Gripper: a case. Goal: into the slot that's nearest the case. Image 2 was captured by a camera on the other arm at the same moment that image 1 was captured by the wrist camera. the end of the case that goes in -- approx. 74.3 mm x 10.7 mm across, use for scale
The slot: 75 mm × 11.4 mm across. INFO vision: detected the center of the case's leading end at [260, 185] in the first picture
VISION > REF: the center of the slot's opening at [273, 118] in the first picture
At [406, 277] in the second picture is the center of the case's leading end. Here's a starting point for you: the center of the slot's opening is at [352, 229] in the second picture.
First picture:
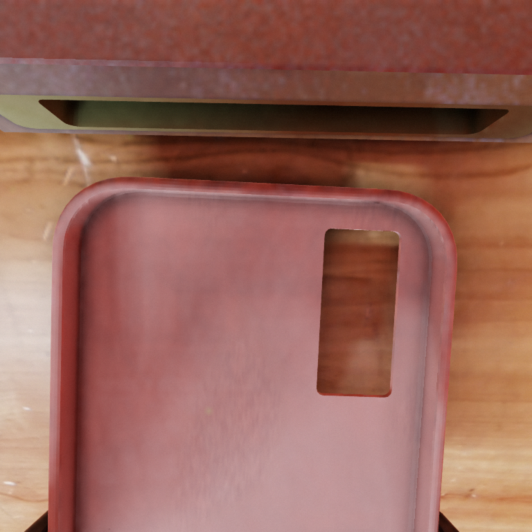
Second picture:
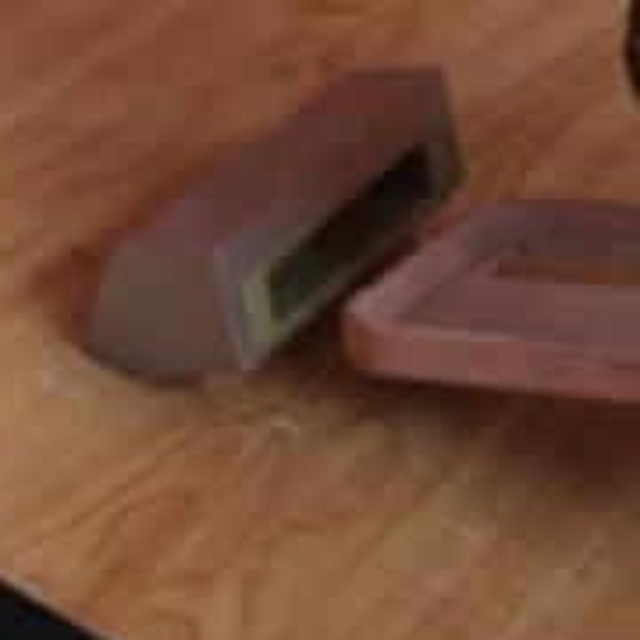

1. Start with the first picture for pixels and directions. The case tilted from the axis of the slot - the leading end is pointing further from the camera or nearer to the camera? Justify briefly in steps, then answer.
If it were straight, the case would be seen about 77° from end-on
It's seen about 82° from end-on
Its rear end leans 82 - 77 = 5° further from the camera, so its leading end points nearer to the camera
Answer: Nearer
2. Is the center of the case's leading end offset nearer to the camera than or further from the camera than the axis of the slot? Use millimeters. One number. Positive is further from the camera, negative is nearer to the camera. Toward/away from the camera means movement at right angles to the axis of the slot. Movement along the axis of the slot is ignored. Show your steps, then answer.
The first picture: leading end at [260, 185], slot at [273, 118]
The second picture: leading end at [406, 277], slot at [352, 229]
Let g be the gap along the axis, d the offset away from the first picture's camera, and s the offset to the right in the first picture
s ≈ -2.2 mm
In the first picture it looks 12.2 mm out along the axis: 0.93 g + 0.37 d + 0.01 s = 12.2
In the second picture it looks 9.7 mm across the axis (down is positive): 0.93 d - 0.35 s = 9.7
Solving: g = 9.3 mm, d = 9.6 mm
Answer: 9.6
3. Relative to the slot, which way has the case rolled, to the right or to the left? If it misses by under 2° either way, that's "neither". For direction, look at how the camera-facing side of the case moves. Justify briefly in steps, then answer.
Across its leading end, its midline runs from [102, 177] to [415, 193]
Matched to the slot, that would run from [104, 178] to [416, 193]
So it's rolled about 1° to the right
Answer: neither
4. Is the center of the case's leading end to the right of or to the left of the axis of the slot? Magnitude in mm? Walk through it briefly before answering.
Leading end at [260, 185], slot at [273, 118]
Gap along the axis ≈ 9.3 mm
Pushed straight in, it lands at [261, 137]
Its miss has a component of 11.9 px to the left
Scale that way ≈ 5.49 px/mm
Offset = 11.9 / 5.49 = 2.2 mm
Answer: 2.2 mm left
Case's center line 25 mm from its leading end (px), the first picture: [255, 314]
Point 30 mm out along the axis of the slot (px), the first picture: [270, 294]
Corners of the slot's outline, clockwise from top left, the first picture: [34, 99], [513, 109], [475, 134], [68, 126]
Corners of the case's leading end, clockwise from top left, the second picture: [333, 307], [469, 202], [474, 250], [339, 358]
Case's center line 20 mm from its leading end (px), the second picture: [515, 286]
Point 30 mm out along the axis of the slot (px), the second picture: [512, 226]
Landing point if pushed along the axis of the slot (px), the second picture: [357, 278]
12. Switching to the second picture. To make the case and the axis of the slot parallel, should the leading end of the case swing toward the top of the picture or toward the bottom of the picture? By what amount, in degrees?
5° down
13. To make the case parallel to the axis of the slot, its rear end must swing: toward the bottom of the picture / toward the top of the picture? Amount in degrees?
5° up
